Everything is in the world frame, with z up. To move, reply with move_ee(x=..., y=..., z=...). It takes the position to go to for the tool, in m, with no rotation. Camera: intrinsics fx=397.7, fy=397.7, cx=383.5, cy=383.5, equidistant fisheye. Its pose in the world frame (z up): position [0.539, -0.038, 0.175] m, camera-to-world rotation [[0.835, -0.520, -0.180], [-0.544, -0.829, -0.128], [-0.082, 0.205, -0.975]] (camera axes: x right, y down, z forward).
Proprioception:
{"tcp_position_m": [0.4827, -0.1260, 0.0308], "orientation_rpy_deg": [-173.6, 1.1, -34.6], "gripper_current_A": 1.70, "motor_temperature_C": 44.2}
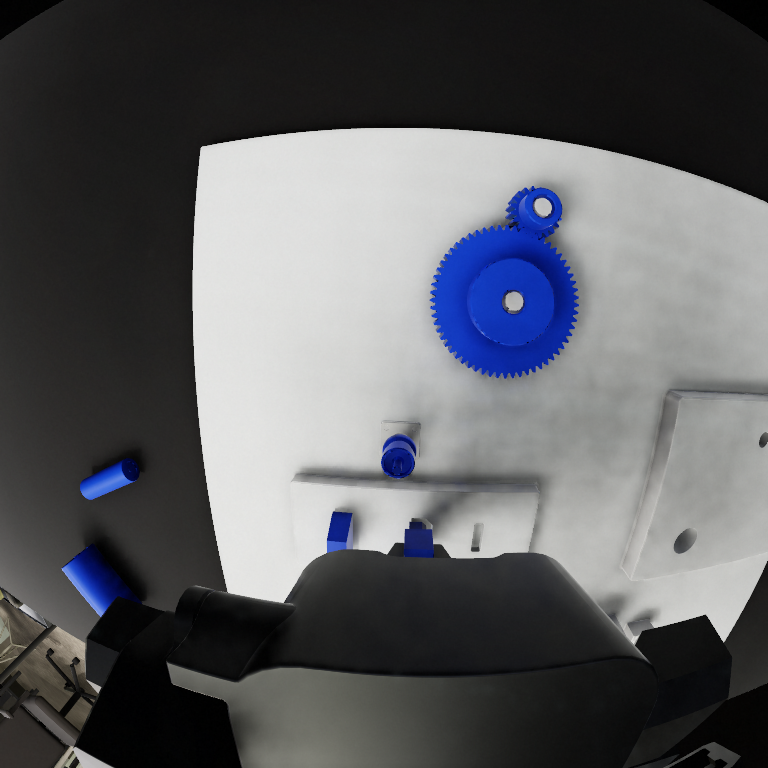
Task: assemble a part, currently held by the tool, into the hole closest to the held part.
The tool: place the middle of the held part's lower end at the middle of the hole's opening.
move_ee(x=0.4843, y=-0.1270, z=0.0295)

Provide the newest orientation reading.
[-173.6, 1.1, -34.6]

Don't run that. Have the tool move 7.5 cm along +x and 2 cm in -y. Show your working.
Now at [0.4827, -0.1260, 0.0308]
Move by [0.0750, -0.0200, 0.0000]
x: 0.4827 + 0.0750 = 0.5577
y: -0.1260 - 0.0200 = -0.1460
z: 0.0308 + 0.0000 = 0.0308
Answer: move_ee(x=0.5577, y=-0.1460, z=0.0308)
